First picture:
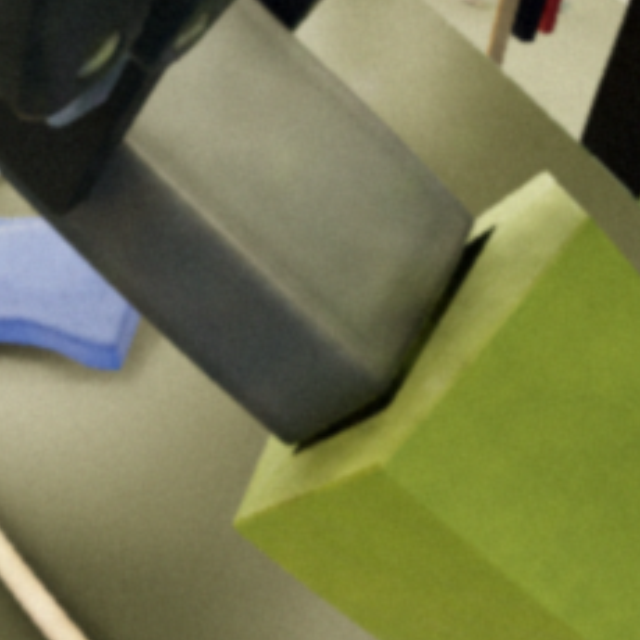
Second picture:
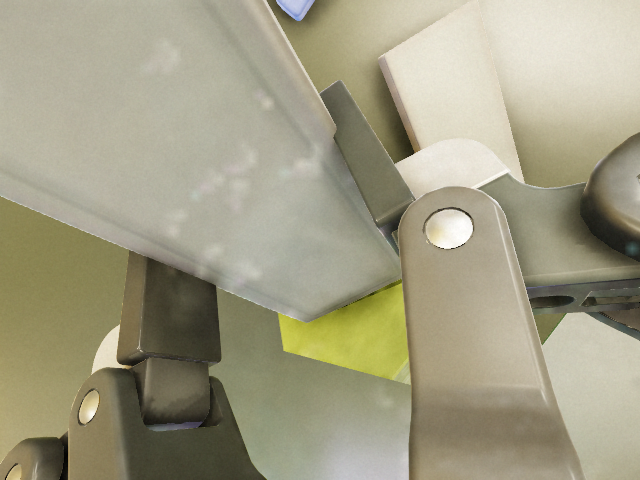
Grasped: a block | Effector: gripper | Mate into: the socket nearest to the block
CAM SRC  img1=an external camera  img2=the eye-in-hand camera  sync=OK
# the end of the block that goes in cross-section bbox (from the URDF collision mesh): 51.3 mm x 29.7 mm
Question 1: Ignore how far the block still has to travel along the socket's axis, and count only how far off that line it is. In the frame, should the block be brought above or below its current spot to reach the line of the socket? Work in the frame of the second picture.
Above
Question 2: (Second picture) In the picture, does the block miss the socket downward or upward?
It misses downward in the picture.
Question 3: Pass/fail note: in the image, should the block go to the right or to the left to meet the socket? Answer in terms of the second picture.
To the right
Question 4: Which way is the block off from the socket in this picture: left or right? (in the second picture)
left
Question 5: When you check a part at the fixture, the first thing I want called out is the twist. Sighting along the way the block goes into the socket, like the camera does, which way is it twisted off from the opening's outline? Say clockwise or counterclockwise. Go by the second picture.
counterclockwise
